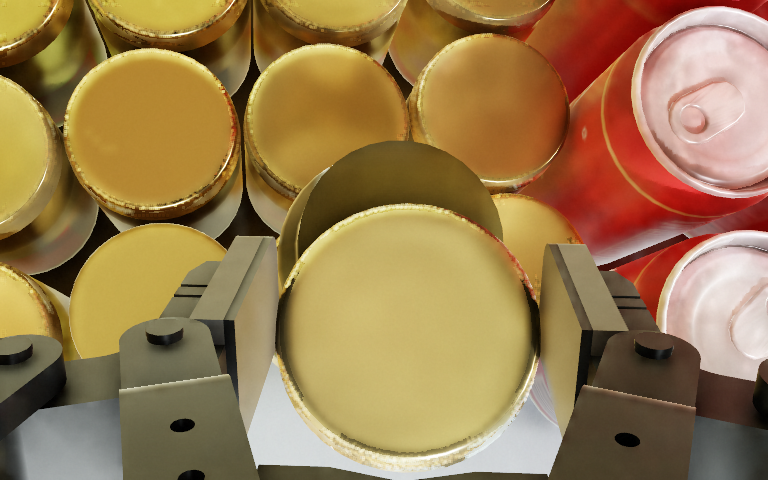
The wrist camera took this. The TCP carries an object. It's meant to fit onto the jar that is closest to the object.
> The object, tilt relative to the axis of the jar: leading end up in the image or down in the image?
Down
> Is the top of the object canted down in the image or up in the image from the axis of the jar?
Up
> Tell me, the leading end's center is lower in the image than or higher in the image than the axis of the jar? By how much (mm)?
Lower, 20.9 mm
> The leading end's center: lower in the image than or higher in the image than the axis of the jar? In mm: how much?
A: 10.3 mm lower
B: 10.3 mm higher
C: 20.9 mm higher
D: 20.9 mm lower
D
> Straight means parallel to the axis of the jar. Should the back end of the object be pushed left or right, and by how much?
Right, 10°
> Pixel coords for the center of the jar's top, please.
(403, 239)
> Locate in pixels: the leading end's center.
(407, 338)
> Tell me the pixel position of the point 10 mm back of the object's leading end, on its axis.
(407, 325)
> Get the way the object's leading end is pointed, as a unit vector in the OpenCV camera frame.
[0.02, 0.34, 0.94]
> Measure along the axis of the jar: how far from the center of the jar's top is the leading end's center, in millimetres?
Can't tell exactly when looking along the axis: roughly 3 to 22 mm. A look from the side would help.
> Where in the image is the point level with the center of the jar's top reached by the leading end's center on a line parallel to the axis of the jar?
(401, 340)
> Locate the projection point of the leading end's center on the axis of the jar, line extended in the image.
(409, 233)
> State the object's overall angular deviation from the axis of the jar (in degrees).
13°
